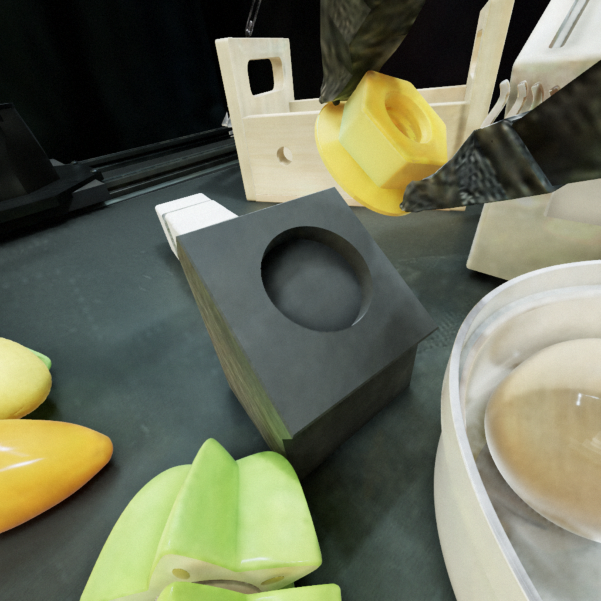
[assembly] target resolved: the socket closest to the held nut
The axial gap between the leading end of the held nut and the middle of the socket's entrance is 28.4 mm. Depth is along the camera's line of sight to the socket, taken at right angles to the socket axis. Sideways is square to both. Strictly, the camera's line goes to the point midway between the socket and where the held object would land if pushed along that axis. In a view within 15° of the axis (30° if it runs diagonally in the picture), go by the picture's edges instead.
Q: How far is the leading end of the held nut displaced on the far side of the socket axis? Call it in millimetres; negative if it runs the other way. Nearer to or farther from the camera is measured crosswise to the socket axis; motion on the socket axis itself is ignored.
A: 19.9

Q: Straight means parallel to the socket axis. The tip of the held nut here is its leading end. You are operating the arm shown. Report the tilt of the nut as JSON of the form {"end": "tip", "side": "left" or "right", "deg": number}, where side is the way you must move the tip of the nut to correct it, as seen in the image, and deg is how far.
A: {"end": "tip", "side": "right", "deg": 10}

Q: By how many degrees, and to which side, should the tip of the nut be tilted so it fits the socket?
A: 10° to the right

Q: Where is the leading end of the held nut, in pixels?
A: (373, 157)

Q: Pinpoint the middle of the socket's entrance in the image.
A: (319, 275)

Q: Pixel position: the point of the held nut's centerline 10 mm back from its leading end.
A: (401, 126)

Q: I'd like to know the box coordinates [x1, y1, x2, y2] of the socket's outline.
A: [260, 226, 372, 331]

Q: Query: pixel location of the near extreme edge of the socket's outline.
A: (290, 320)

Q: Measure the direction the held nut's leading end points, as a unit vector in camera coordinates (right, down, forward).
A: [-0.44, 0.31, 0.84]

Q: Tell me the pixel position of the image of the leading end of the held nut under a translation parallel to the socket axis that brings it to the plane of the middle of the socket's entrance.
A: (331, 225)

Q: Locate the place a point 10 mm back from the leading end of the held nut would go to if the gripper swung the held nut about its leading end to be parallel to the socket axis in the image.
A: (395, 122)
